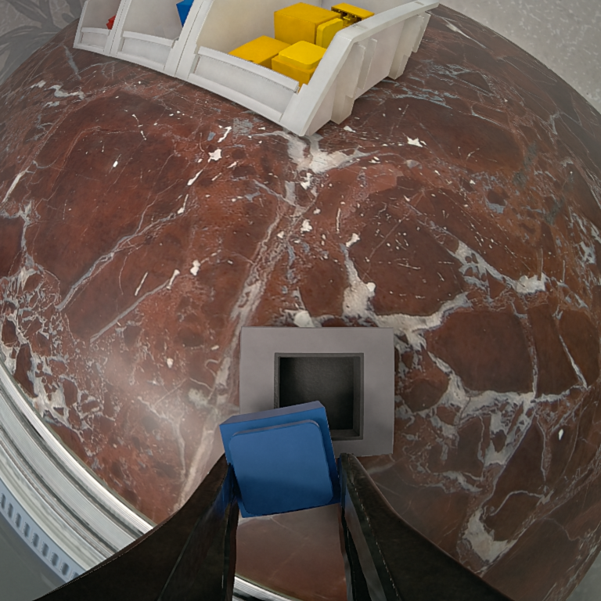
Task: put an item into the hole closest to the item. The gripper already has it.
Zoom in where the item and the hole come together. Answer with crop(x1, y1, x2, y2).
crop(120, 291, 430, 601)
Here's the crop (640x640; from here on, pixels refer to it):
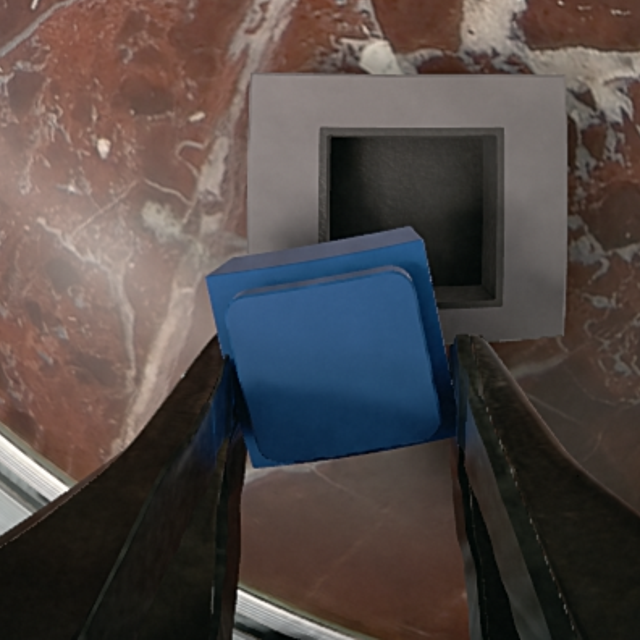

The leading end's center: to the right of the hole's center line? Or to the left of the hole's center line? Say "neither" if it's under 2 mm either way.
Left

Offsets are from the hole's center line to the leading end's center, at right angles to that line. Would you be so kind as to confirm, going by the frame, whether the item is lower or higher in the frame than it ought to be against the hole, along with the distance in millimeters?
Lower, 18.3 mm

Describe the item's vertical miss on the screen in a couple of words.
Too far down
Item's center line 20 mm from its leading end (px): x=334, y=365
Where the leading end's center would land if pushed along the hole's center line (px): x=340, y=311

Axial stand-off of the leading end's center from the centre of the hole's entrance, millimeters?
Unclear when looking along the axis: about 4 to 17 mm. A look from the side would settle it.

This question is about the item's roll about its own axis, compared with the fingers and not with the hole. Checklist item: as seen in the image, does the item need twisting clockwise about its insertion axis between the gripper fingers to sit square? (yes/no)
Yes
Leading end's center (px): x=338, y=329

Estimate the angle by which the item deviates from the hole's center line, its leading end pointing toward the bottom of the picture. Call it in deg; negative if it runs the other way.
+1

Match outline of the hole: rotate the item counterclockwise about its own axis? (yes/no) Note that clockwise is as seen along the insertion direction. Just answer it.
No
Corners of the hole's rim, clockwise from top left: x=326, y=134, x=496, y=134, x=495, y=299, x=325, y=302
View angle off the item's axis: 15°
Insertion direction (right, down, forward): [-0.02, 0.21, 0.98]
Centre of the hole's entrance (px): x=412, y=220
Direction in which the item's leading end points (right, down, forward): [-0.03, 0.24, 0.97]
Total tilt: 2°
